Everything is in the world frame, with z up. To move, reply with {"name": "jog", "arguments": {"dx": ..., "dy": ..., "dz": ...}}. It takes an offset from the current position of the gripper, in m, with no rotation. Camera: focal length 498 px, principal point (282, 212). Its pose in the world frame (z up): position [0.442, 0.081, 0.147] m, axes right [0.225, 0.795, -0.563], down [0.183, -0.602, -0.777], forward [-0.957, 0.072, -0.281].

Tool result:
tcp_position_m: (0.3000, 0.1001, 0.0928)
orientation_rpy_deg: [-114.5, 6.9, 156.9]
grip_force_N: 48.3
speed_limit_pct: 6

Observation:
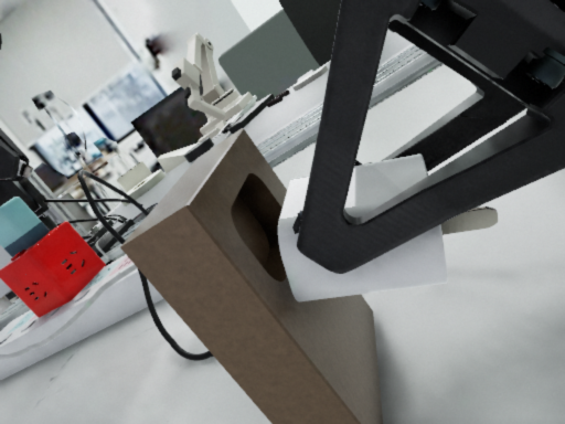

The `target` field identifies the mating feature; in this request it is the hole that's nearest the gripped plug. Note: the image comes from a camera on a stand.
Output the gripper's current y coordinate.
0.1001 m

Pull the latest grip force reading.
48.3 N

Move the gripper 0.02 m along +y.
{"name": "jog", "arguments": {"dx": 0.0000, "dy": 0.0200, "dz": 0.0000}}

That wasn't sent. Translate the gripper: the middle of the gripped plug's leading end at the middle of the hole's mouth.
{"name": "jog", "arguments": {"dx": -0.0054, "dy": -0.0047, "dz": 0.0075}}
